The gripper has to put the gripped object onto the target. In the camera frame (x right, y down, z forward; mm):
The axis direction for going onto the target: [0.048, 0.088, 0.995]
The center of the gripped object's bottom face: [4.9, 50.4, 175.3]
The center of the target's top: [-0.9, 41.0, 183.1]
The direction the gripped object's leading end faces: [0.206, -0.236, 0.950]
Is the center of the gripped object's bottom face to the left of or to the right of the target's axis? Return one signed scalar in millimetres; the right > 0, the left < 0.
6.1
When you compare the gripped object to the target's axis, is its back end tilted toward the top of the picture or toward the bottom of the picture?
down
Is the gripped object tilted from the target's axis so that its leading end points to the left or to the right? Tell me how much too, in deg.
9° right
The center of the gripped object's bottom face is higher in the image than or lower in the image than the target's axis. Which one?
lower
